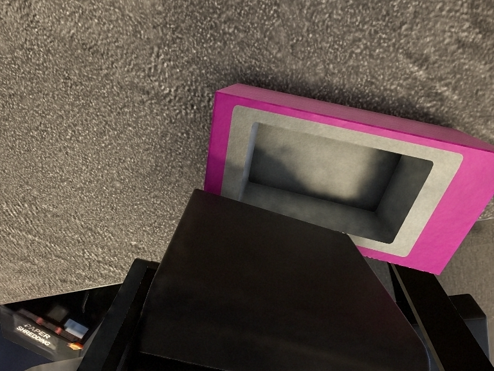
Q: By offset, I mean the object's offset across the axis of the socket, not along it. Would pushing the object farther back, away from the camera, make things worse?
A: Yes

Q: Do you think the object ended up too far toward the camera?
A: No

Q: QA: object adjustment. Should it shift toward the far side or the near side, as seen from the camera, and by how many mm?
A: Near side, 27.7 mm

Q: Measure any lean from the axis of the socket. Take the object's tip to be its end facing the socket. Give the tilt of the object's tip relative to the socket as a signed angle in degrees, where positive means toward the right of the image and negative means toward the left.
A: -11°

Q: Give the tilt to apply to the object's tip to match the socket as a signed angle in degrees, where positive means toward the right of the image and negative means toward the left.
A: +11°

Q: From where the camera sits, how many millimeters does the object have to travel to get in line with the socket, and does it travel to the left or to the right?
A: 27.2 mm, to the right

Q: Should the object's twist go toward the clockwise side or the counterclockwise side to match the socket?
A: counterclockwise

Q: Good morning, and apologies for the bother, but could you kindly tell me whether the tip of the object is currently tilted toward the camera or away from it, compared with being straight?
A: Away

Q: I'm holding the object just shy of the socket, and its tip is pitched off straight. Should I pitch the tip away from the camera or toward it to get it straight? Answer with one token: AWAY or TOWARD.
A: TOWARD

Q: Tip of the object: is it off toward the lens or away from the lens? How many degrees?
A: Away from the lens, 4°
